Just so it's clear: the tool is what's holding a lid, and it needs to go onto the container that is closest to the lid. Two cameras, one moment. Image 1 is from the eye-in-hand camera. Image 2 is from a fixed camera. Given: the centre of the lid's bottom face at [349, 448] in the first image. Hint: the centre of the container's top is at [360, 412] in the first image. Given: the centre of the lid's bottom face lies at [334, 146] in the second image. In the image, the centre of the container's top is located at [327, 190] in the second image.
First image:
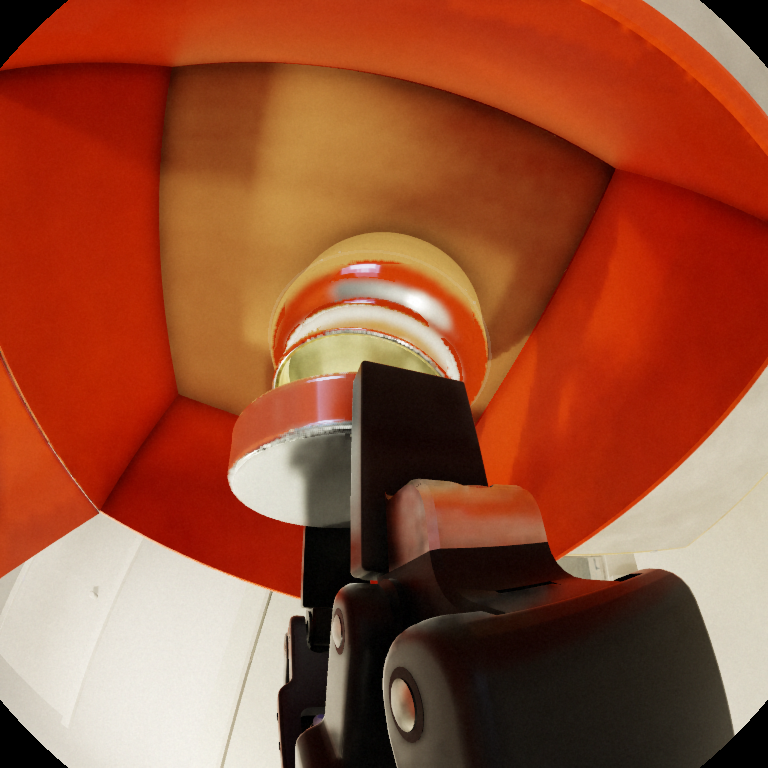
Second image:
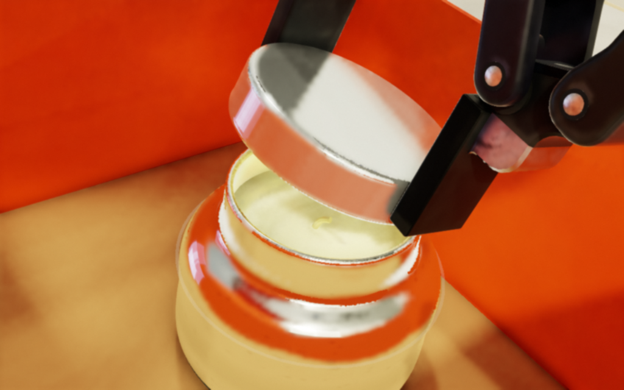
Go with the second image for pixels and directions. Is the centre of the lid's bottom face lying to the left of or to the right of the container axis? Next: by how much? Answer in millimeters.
Left, 1 mm
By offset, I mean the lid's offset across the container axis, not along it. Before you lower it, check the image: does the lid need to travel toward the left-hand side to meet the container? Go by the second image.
No
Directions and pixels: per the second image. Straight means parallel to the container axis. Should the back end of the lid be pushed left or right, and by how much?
Left, 17°
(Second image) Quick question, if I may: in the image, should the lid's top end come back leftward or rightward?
It should come back 17° leftward.
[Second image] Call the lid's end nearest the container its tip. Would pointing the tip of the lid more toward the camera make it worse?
Yes
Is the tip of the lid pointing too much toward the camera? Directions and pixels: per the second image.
Yes
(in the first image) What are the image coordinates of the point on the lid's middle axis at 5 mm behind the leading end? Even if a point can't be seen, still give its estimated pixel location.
[351, 465]
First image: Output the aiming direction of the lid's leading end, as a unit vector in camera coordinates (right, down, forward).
[-0.11, -0.76, 0.64]
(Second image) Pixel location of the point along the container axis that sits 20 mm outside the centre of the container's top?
[340, 133]
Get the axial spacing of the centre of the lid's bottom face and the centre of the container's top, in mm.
15 mm
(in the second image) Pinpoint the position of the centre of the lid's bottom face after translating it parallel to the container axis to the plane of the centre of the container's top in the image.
[325, 189]
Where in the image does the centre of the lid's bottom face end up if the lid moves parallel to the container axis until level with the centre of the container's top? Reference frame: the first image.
[360, 410]
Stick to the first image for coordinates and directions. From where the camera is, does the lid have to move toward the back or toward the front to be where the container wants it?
back
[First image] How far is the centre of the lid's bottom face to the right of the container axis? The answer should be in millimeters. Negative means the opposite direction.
0
